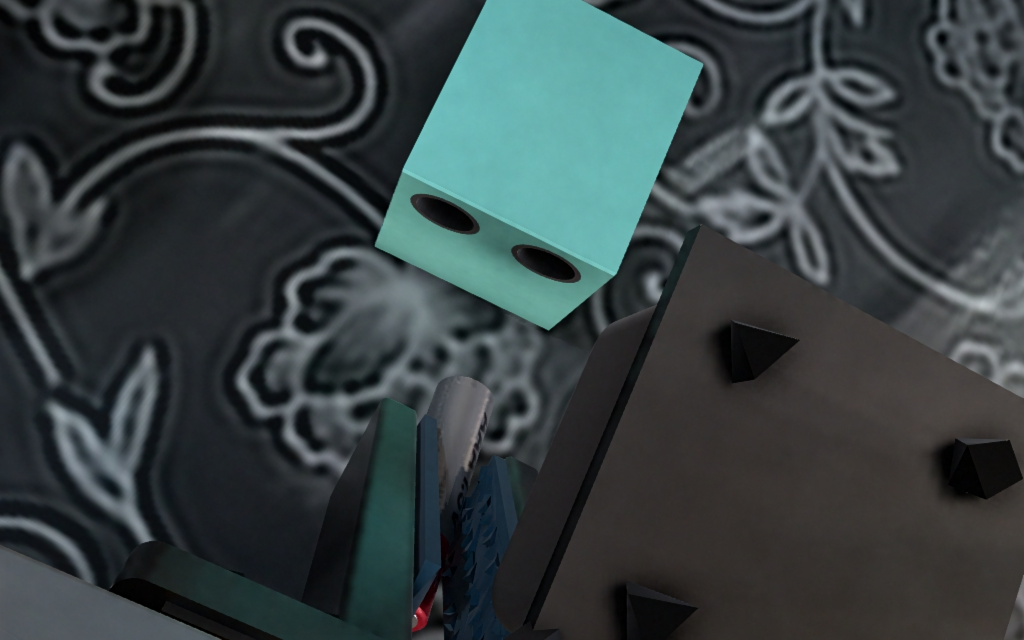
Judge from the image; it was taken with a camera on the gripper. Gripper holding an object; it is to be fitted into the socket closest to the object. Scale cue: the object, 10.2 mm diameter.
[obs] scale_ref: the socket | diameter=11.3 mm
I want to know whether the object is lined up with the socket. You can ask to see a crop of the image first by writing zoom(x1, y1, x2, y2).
zoom(290, 160, 650, 520)
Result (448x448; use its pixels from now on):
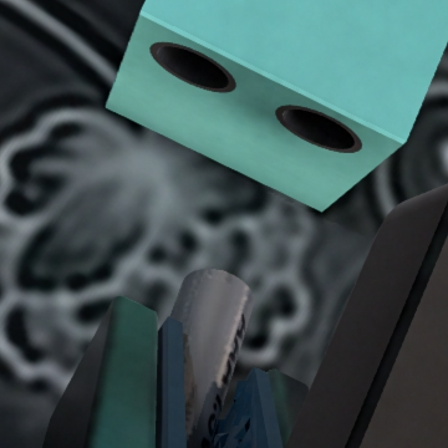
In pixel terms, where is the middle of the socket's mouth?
(318, 129)
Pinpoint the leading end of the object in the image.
(219, 290)
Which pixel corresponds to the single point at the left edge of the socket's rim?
(282, 113)
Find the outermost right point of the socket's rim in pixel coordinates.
(354, 145)
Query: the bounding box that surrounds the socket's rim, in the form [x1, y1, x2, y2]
[282, 109, 354, 149]
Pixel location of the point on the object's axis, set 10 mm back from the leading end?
(200, 346)
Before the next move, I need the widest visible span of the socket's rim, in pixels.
78
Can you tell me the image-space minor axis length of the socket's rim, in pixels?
27
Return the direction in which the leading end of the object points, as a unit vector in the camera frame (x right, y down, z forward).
[0.22, -0.69, 0.69]
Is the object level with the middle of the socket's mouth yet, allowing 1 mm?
no
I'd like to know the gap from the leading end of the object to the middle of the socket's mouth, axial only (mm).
28
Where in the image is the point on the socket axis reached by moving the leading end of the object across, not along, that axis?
(241, 305)
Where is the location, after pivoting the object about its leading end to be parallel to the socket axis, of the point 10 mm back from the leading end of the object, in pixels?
(189, 356)
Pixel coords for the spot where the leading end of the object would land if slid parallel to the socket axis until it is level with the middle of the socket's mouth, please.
(297, 113)
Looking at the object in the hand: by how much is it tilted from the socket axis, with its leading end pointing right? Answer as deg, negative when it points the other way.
-5
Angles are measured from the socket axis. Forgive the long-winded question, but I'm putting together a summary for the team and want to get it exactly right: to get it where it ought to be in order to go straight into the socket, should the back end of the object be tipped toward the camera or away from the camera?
Away
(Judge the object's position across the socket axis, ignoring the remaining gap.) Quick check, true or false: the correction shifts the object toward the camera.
False
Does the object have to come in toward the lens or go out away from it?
out
